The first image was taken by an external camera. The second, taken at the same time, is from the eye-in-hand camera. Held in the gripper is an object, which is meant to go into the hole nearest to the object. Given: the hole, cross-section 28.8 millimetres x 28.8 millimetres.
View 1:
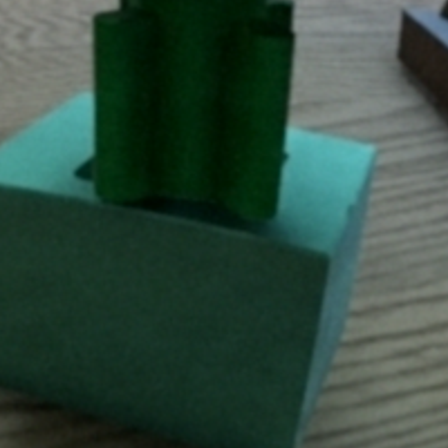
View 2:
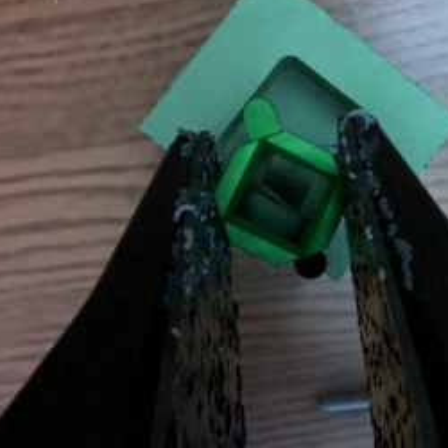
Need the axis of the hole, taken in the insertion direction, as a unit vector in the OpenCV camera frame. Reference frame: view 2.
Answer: [-0.04, 0.01, 1.00]
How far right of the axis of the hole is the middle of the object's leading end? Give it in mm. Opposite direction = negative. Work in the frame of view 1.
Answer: +1.1
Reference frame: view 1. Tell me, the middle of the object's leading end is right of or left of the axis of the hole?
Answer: right
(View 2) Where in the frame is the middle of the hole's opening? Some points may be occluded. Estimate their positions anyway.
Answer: (298, 137)
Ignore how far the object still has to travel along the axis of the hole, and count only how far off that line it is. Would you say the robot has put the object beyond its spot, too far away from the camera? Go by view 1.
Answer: No
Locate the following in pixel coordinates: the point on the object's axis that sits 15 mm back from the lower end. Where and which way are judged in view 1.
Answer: (197, 79)
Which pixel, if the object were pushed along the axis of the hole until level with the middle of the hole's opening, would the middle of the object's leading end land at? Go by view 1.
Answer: (191, 187)
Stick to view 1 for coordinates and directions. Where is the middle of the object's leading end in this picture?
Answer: (192, 174)
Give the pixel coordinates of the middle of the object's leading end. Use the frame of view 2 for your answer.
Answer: (287, 181)
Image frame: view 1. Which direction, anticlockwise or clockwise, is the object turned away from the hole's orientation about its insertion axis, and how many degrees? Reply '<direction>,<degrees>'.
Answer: anticlockwise,12
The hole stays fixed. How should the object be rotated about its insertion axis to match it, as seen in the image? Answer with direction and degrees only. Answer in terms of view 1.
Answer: clockwise 12 degrees
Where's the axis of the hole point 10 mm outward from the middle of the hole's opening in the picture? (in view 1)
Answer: (189, 103)
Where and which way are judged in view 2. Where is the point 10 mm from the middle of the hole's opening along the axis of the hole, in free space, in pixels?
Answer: (299, 135)
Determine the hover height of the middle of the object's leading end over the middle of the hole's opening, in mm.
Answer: 2.2
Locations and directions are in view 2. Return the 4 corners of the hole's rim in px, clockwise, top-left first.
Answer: (287, 49), (386, 126), (310, 226), (209, 148)
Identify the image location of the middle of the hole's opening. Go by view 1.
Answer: (186, 162)
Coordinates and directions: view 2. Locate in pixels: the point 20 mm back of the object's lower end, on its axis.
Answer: (285, 186)
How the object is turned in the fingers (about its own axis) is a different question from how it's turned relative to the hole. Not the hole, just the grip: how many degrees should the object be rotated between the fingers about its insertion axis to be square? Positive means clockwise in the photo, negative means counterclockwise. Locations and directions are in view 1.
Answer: -32°
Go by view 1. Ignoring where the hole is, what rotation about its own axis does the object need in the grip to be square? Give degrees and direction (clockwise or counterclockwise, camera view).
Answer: 32° counterclockwise
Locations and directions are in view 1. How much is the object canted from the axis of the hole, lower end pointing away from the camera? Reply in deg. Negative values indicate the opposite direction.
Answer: +1
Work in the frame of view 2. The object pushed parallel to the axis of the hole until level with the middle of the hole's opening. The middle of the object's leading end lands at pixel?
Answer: (287, 181)
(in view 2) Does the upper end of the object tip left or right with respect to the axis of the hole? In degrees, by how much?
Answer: 1° left
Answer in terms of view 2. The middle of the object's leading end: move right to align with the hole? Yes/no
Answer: yes
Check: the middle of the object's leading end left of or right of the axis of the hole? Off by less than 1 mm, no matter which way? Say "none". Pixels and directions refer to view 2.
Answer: left
